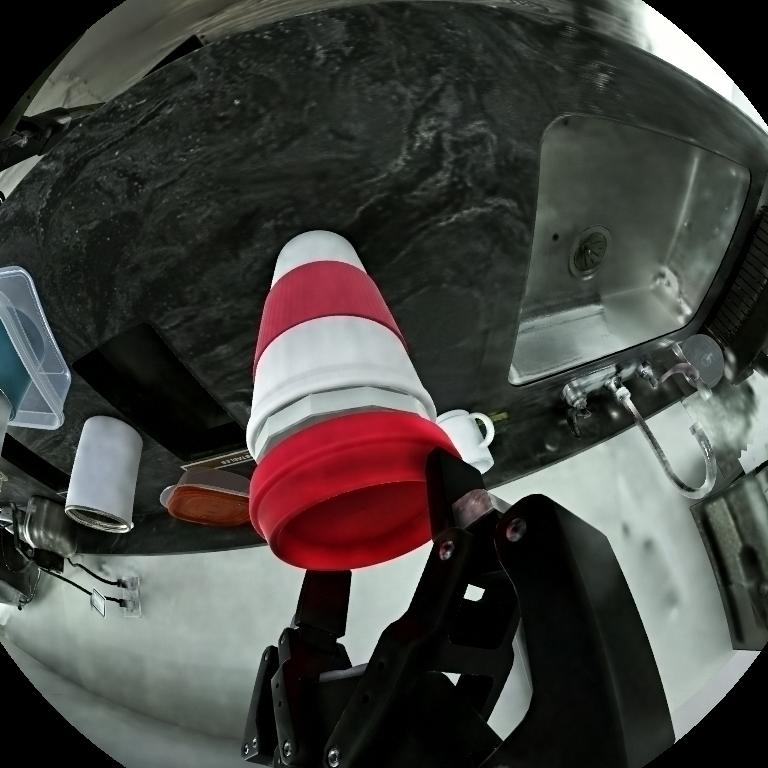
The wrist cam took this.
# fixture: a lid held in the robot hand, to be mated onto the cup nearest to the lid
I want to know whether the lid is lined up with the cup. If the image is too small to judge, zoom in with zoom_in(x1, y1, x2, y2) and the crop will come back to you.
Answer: zoom_in(150, 330, 510, 690)
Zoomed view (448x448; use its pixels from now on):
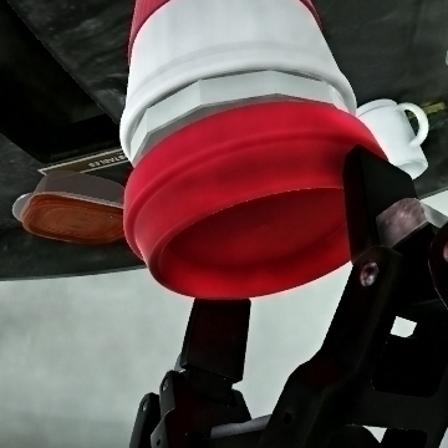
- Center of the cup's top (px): [245, 161]
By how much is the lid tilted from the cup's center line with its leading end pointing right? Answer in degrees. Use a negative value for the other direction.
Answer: -3.7
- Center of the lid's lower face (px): [256, 197]
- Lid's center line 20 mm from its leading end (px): [271, 247]
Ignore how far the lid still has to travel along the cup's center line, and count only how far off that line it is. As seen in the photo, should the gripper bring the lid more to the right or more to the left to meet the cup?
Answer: It should bring it more to the left.
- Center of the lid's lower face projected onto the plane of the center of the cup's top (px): [249, 160]
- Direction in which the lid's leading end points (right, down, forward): [-0.28, -0.60, 0.74]
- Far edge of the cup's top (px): [253, 199]
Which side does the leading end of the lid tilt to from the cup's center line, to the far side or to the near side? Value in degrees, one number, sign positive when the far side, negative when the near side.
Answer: 11.5
